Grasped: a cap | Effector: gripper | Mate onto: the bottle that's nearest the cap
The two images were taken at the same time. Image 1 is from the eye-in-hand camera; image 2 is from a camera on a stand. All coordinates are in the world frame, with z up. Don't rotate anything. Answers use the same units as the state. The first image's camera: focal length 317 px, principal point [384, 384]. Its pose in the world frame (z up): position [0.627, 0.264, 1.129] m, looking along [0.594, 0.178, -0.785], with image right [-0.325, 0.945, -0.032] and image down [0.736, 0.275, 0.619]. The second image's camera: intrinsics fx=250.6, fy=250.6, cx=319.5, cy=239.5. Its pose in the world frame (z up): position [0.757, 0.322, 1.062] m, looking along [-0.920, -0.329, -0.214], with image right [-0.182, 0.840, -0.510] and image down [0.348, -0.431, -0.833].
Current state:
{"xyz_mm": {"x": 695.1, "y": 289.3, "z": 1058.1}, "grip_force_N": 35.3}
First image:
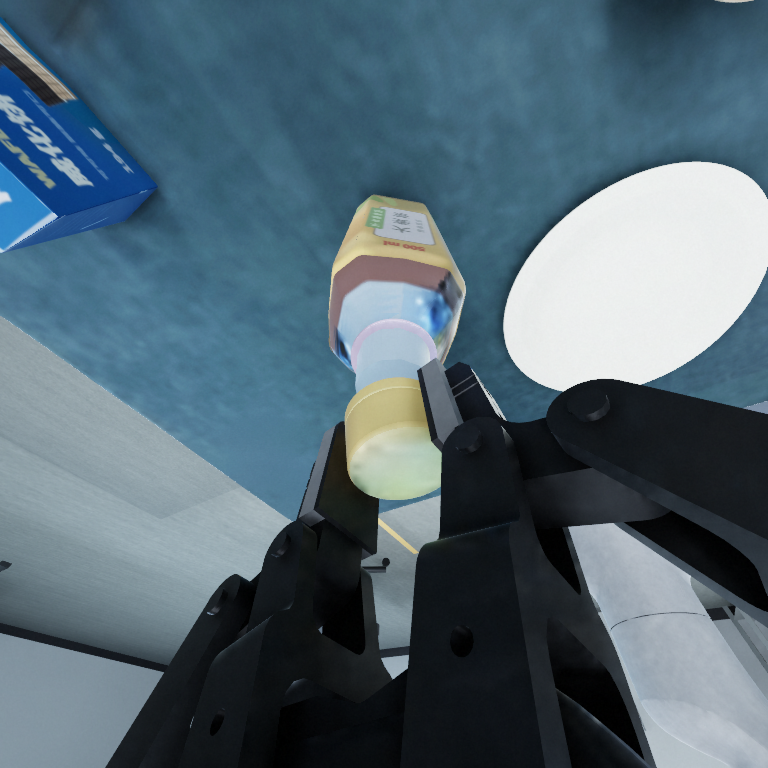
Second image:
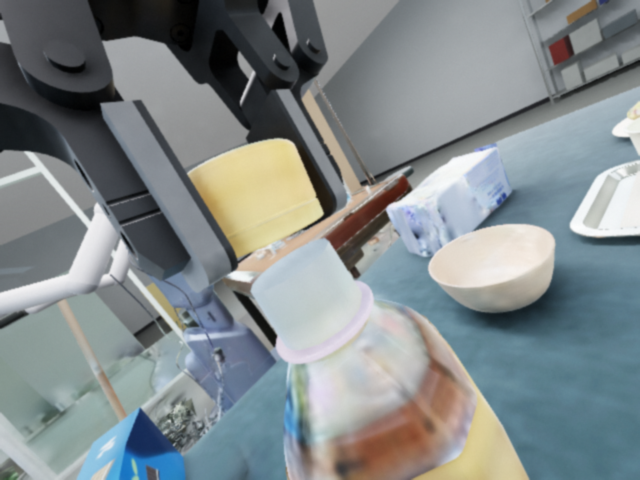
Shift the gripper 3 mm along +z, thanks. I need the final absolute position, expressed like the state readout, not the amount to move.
{"x": 695.1, "y": 289.3, "z": 1061.1}
